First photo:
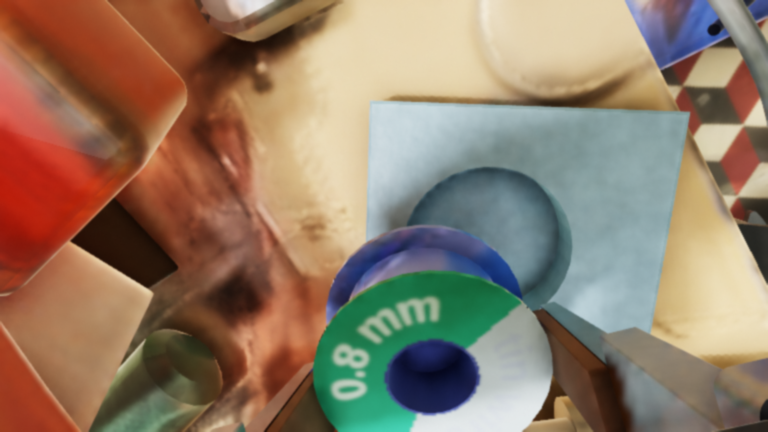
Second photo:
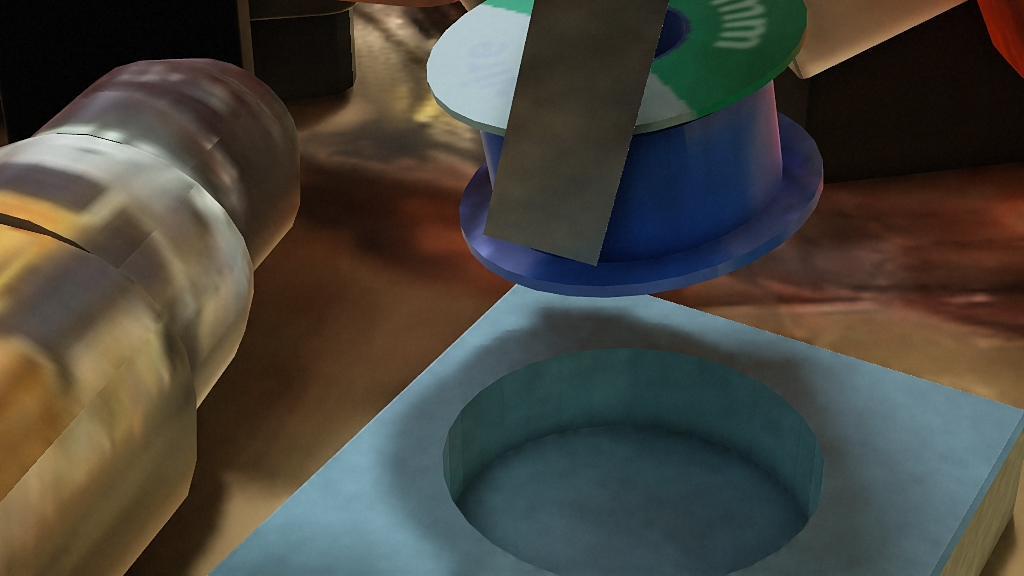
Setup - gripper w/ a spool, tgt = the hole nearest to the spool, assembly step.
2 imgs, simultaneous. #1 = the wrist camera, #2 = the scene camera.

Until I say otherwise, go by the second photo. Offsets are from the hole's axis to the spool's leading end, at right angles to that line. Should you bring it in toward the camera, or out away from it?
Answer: In toward the camera
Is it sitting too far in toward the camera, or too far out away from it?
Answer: Too far out away from it
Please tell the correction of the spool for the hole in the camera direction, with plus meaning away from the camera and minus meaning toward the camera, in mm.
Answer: -23.7 mm
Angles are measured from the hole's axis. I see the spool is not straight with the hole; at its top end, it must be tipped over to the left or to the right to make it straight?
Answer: It must be tipped to the right.
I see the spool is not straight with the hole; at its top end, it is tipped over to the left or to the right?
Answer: It is tipped to the left.
